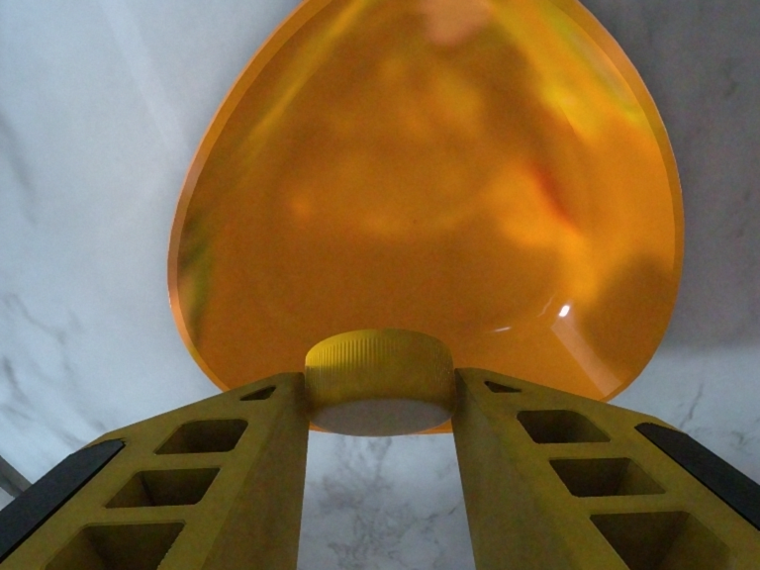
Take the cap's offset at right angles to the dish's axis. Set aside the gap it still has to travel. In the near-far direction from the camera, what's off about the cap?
It's too far from the camera.
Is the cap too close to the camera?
No.
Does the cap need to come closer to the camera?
Yes.
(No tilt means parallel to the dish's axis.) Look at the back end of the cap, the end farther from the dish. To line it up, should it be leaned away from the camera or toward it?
Toward it
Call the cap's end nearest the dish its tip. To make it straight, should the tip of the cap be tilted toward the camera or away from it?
The tip should be tilted 23° away from the camera.
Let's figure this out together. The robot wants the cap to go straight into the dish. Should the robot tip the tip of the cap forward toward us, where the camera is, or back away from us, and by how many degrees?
Back away from us, 23 degrees.
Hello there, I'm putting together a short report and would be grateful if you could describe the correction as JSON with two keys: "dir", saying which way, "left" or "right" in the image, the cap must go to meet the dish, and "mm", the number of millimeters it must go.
{"dir": "right", "mm": 13}
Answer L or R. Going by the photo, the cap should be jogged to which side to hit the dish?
R
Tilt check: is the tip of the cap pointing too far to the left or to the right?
right
